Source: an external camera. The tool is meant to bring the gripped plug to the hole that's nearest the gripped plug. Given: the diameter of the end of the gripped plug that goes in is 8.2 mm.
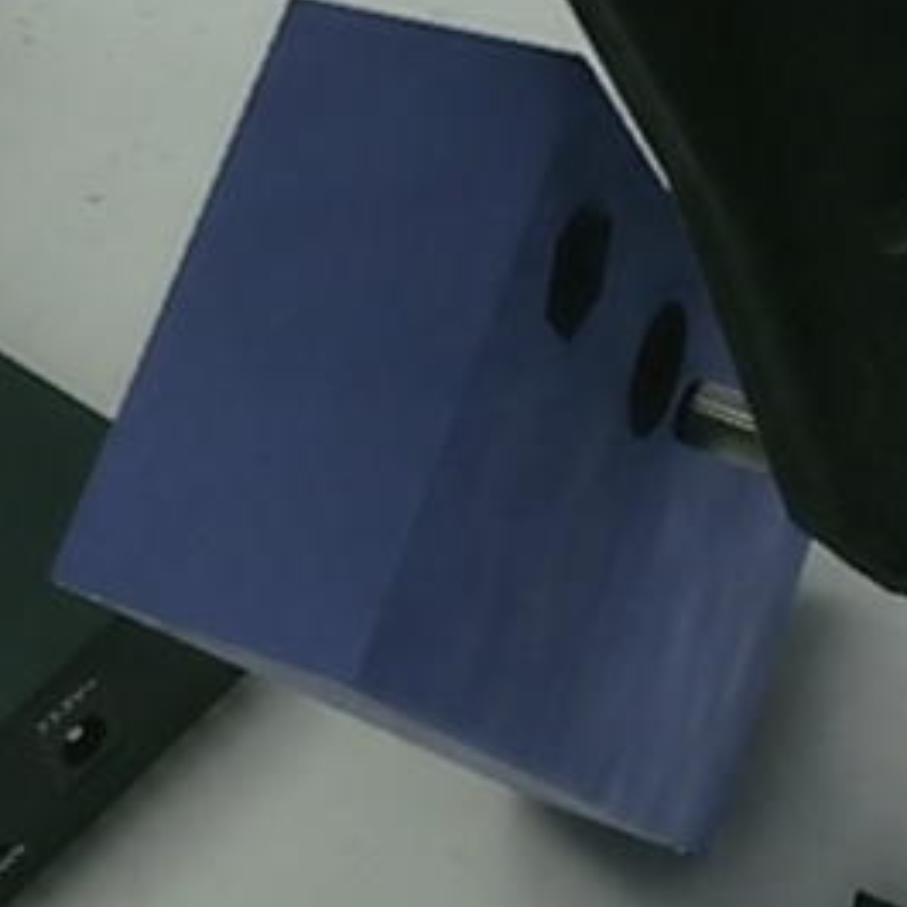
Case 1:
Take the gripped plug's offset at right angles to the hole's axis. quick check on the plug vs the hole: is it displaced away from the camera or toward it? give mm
toward the camera, 1.4 mm
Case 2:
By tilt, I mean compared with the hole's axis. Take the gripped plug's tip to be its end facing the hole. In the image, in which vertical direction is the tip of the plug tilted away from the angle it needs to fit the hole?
Up
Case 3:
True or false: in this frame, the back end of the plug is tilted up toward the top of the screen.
False
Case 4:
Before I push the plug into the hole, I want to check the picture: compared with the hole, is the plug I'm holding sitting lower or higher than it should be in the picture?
lower
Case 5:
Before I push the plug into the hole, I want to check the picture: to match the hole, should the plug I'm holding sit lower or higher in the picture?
higher
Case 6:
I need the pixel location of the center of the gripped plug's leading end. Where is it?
[684, 408]
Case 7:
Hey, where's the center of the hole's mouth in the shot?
[658, 368]
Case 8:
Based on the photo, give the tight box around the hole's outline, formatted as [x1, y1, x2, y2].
[628, 298, 686, 438]
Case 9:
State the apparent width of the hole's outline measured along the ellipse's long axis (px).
144
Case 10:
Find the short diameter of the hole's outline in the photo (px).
46
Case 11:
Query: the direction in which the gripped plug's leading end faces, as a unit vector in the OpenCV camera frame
[-0.89, -0.31, 0.34]
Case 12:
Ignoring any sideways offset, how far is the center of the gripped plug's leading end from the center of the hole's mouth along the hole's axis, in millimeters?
3.5 mm
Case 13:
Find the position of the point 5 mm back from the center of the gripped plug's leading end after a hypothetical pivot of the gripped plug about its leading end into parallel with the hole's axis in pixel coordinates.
[741, 424]
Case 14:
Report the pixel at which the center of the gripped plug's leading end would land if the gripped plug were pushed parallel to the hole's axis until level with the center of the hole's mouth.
[645, 397]
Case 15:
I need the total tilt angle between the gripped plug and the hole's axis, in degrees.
6
